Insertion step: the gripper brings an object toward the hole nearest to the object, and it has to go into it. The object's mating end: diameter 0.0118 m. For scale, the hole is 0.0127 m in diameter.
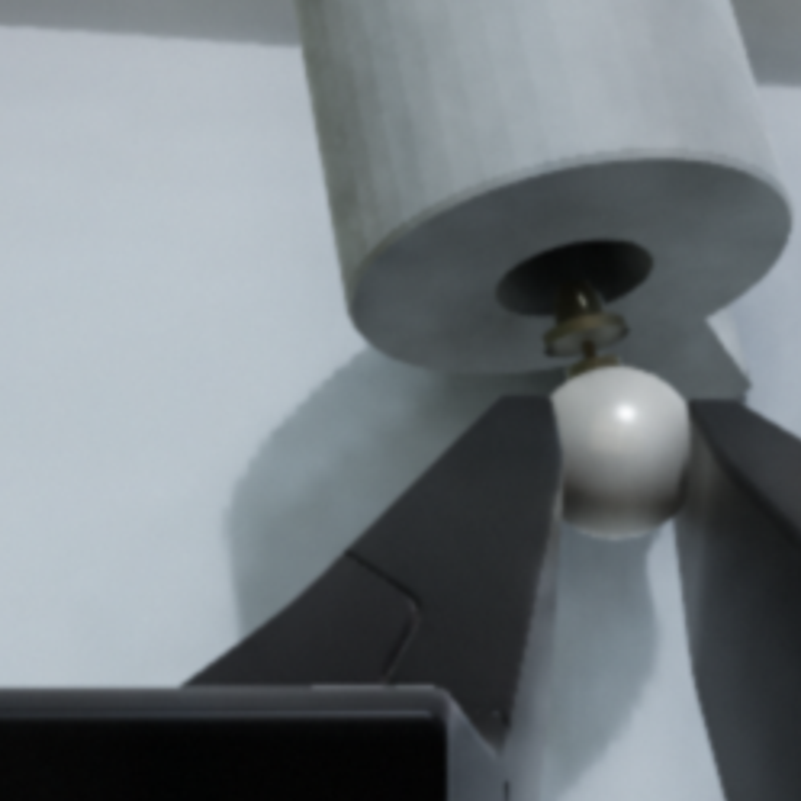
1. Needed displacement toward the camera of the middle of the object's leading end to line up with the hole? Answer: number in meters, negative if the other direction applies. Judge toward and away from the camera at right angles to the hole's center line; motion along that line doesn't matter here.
-0.0005

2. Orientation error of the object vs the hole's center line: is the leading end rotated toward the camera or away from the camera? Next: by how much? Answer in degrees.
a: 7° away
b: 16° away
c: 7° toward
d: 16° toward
c

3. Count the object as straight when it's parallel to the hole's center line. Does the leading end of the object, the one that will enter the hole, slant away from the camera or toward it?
toward

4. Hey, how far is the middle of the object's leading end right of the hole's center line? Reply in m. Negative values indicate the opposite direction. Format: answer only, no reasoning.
-0.0003

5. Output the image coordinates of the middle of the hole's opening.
x=574, y=279

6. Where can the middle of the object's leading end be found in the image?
x=571, y=282

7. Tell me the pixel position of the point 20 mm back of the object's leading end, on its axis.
x=635, y=528

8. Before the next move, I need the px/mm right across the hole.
12.8

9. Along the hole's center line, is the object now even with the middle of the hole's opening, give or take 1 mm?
yes

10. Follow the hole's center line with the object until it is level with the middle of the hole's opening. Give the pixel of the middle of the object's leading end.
x=570, y=278

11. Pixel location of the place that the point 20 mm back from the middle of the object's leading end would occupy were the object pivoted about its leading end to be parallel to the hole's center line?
x=628, y=524

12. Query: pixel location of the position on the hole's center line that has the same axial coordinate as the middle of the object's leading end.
x=575, y=283

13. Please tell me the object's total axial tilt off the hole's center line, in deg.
7°
